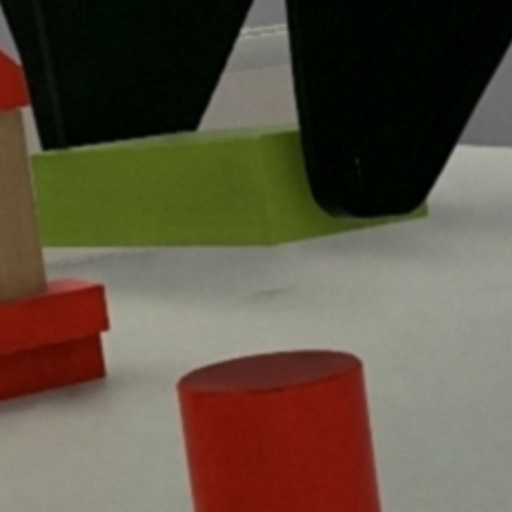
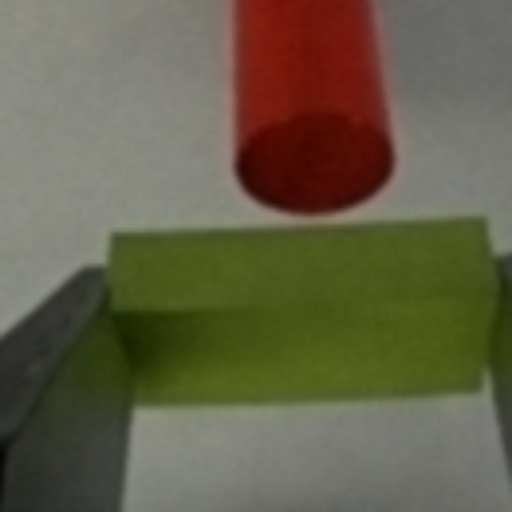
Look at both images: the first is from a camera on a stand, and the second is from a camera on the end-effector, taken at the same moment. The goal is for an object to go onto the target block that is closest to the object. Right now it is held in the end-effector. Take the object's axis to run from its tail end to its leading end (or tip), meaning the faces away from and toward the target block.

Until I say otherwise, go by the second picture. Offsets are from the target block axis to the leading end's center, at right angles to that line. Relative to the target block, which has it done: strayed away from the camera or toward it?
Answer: away
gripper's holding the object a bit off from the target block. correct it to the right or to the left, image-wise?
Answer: to the right
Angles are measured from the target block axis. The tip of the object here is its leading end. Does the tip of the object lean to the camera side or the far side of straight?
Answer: It leans to the far side, by 2.4°.
